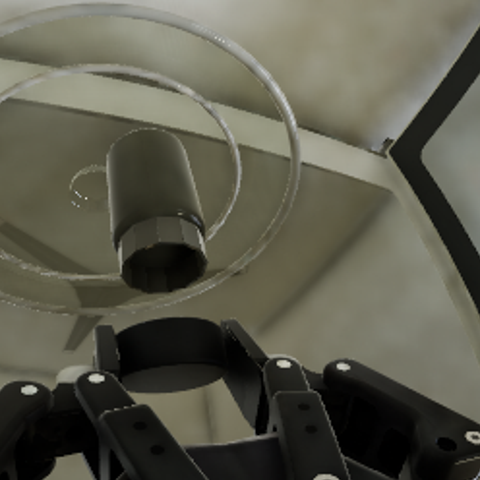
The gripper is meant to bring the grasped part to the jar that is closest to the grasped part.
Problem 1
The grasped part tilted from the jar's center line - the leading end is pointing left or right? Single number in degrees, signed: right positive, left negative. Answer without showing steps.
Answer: 1
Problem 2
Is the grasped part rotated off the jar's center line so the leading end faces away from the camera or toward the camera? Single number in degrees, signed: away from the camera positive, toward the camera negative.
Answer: -6
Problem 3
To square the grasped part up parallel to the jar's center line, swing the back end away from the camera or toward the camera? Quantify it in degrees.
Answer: 6 degrees toward
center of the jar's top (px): [164, 269]
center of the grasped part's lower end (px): [166, 337]
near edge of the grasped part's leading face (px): [163, 315]
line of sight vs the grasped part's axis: 70 degrees
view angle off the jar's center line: 55 degrees
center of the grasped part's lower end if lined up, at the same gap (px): [174, 335]
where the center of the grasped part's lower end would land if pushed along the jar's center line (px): [157, 271]
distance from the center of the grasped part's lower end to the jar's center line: 2.9 mm
